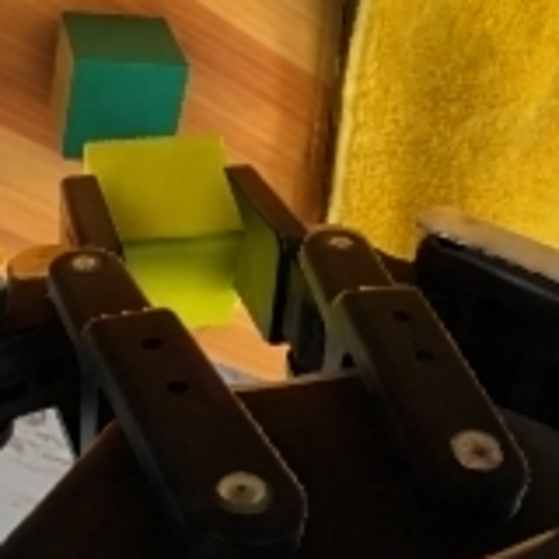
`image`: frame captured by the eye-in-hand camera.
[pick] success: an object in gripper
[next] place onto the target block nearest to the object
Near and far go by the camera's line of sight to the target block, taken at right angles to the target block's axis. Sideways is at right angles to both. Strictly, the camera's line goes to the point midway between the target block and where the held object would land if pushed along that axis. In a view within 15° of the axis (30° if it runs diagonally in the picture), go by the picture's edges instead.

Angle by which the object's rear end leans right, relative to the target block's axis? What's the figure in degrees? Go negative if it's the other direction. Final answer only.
-3
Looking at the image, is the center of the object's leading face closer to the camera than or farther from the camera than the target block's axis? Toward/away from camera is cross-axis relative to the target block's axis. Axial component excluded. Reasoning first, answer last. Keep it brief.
Leading end at (149, 186), target block at (125, 114)
Gap along the axis ≈ 28.3 mm
Pushed straight on, it lands at (127, 120)
Its miss has a component of 6.3 px farther from the camera
Scale that way ≈ 3.34 px/mm
Offset = 6.3 / 3.34 = 1.9 mm
Answer: Farther
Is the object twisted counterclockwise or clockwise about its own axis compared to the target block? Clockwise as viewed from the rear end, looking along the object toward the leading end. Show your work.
Across its leading end, its midline runs from (84, 191) to (212, 181)
Matched to the target block, that would run from (85, 184) to (211, 188)
So it's rolled about 8° counterclockwise
Answer: Counterclockwise
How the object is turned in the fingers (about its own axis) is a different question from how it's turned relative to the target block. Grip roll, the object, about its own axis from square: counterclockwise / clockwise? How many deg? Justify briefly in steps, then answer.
Across its leading end, its midline runs from (84, 191) to (212, 181)
Square in the fingers, that would run from (84, 190) to (212, 183)
So it's rolled about 2° counterclockwise
Answer: 2° counterclockwise
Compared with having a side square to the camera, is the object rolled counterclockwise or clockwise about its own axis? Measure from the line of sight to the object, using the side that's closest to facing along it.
Clockwise
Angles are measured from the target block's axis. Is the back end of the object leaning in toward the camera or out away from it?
away
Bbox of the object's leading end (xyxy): [84, 131, 219, 236]
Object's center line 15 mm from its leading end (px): (160, 235)
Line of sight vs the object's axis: 45°
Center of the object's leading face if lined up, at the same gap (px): (147, 180)
